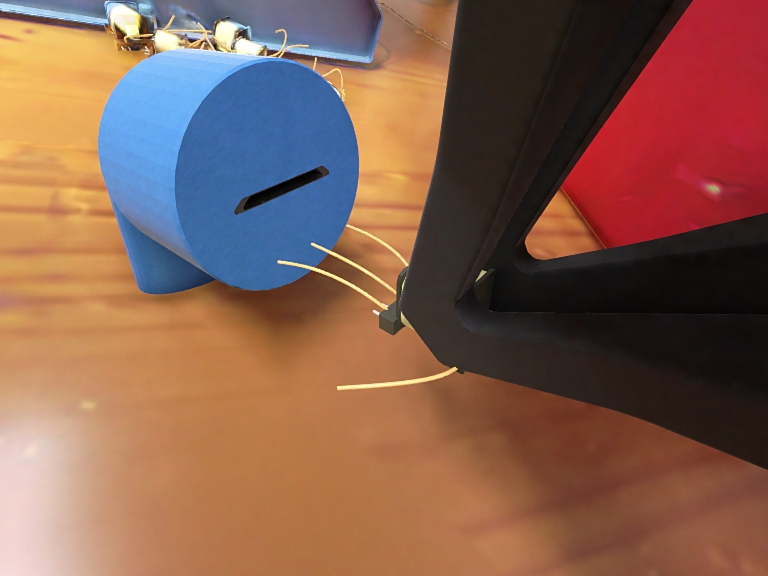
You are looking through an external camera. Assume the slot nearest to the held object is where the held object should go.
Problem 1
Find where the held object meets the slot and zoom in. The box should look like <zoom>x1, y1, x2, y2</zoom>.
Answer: <zoom>150, 100, 450, 400</zoom>
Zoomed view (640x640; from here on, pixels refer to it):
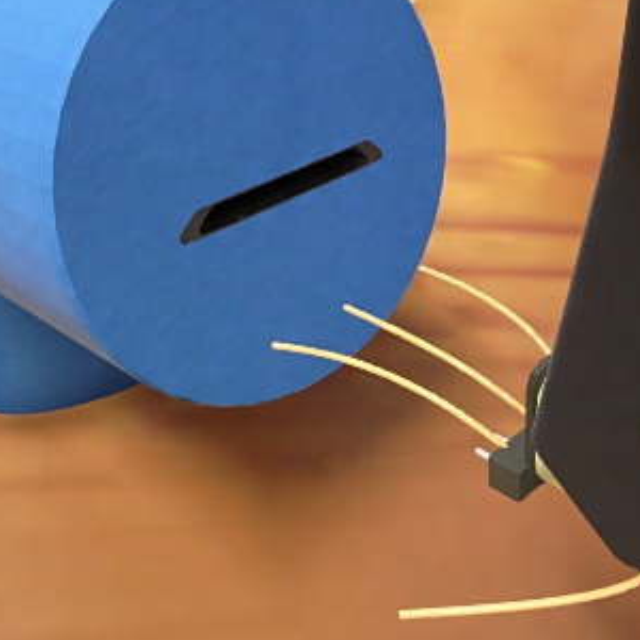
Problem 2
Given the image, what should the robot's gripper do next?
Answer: Move the held object 9.3 mm toward the top of the picture and 7.9 mm nearer to the camera. Then slide it straight in.
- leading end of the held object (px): (352, 302)
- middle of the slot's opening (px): (289, 186)
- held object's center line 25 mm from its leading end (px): (527, 384)
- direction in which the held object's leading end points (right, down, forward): [-0.77, -0.38, 0.51]
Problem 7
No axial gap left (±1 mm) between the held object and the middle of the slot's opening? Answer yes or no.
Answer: no
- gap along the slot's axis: 7.1 mm
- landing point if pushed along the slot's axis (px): (310, 284)
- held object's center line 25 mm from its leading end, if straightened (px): (529, 381)
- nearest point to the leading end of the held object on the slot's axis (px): (334, 202)
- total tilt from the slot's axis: 1°
